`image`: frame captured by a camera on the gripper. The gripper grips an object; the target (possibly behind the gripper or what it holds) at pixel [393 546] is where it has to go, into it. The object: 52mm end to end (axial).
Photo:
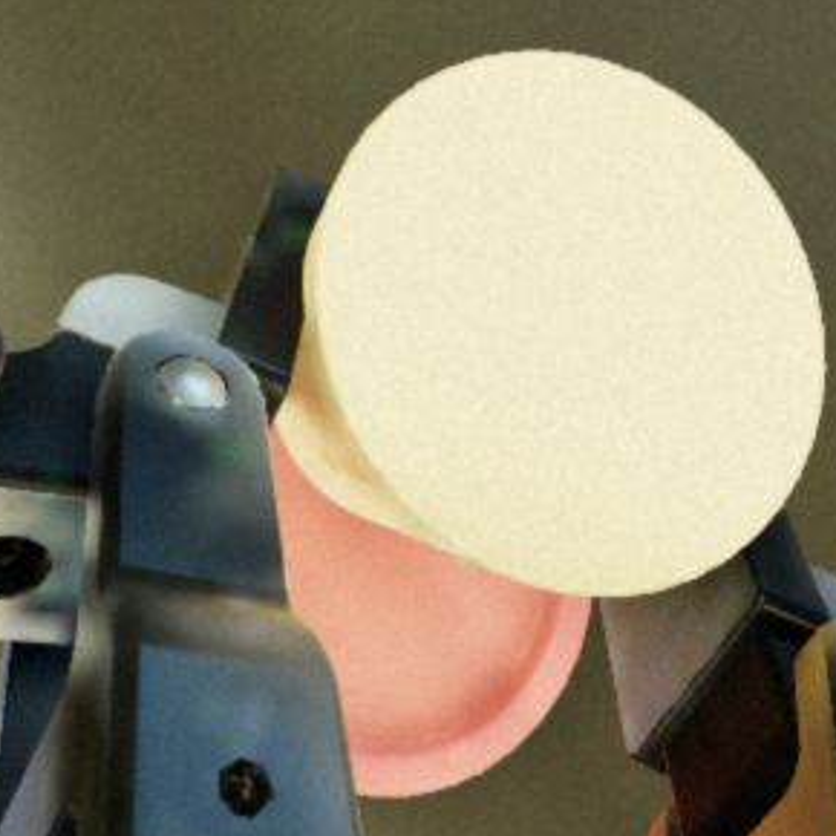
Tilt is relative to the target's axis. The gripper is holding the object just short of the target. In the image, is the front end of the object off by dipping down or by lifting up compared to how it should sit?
down

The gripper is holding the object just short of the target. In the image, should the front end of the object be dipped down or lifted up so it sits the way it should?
up

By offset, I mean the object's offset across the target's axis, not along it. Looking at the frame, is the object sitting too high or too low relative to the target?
Too high

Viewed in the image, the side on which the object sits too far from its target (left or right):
Right

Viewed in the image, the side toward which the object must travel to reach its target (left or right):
Left

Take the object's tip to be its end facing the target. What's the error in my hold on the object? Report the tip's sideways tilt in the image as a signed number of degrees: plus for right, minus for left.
-2°
